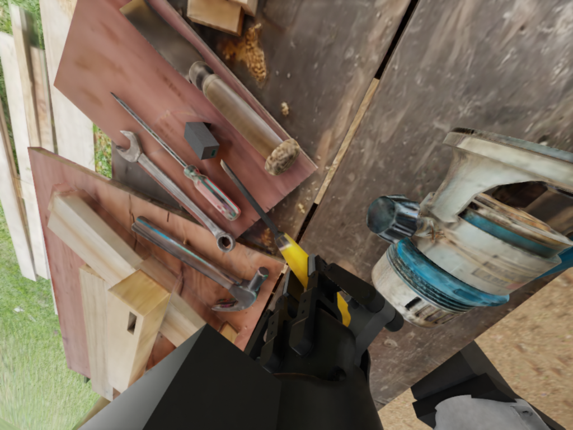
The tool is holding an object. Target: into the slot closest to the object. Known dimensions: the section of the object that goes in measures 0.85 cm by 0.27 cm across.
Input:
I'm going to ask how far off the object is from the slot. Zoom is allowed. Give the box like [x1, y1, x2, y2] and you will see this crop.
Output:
[160, 130, 260, 230]
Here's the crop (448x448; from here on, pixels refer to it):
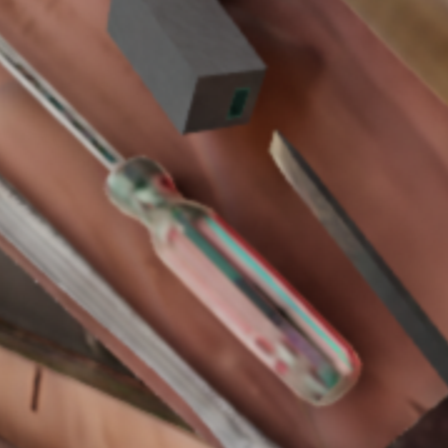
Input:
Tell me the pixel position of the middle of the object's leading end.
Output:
(273, 140)
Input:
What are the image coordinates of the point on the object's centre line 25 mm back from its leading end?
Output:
(327, 210)
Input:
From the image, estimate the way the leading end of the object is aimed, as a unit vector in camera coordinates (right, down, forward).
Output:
[-0.62, -0.78, 0.10]
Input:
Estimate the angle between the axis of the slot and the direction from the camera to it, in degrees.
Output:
57
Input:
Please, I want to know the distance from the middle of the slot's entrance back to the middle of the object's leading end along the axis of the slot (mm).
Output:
16
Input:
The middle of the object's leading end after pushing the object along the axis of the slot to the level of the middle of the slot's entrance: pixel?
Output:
(241, 96)
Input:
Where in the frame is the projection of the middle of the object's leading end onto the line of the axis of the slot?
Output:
(270, 146)
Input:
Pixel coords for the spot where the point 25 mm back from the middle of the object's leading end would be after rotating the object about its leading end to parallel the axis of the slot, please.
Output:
(325, 211)
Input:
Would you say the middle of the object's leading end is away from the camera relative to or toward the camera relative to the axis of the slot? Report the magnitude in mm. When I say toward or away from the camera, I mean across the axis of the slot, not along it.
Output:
2 mm toward
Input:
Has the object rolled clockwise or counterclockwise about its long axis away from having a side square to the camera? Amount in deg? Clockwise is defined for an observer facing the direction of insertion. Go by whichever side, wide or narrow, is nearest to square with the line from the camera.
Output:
Hard to tell from this view: somewhere between 39° clockwise and 8° clockwise. I'd look again from closer, or from another side.
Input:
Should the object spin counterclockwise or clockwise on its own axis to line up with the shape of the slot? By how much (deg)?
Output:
Hard to tell from this view: probably between 17° clockwise and 14° counterclockwise. A closer look or another angle would help.
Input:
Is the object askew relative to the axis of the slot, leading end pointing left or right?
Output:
Left
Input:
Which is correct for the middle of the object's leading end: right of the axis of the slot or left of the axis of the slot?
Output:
Right
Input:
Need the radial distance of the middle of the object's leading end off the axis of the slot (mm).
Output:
2
